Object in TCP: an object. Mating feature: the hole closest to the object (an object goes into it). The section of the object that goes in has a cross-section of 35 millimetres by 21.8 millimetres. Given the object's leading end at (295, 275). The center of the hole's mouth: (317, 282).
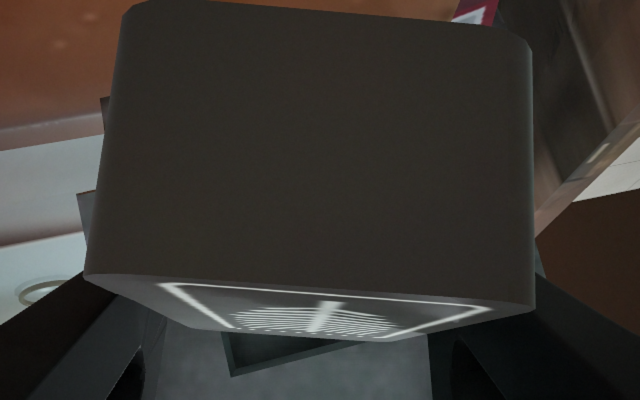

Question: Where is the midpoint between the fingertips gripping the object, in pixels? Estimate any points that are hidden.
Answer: (301, 269)

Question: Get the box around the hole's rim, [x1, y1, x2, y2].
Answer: [199, 191, 435, 377]

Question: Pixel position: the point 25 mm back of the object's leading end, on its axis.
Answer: (298, 253)

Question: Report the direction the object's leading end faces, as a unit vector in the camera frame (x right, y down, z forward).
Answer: [-0.05, 0.24, 0.97]

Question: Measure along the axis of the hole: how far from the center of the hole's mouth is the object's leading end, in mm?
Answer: Hard to tell when looking along the axis: probably 0 to 10 mm. A look from the side would settle it.

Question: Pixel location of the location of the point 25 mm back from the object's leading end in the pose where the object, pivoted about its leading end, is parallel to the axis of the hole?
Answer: (300, 269)

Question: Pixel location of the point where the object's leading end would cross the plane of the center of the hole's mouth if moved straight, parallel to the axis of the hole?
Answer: (295, 276)

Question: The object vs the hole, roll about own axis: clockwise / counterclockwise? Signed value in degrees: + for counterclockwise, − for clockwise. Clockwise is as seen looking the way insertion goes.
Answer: -18

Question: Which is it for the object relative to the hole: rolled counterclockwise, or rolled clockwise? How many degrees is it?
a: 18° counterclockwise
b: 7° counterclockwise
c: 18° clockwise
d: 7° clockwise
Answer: c

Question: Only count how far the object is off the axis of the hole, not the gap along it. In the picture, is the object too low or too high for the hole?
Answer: It's too high in the picture.

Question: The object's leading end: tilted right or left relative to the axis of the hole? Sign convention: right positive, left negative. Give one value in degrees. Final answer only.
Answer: +1

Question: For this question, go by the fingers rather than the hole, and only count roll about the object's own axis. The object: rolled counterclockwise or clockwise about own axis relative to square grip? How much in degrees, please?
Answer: clockwise, 1°

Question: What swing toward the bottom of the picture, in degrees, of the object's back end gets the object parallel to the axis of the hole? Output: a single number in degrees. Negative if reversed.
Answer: +6

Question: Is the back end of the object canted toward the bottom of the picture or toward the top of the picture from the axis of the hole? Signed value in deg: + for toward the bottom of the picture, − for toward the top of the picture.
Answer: -6
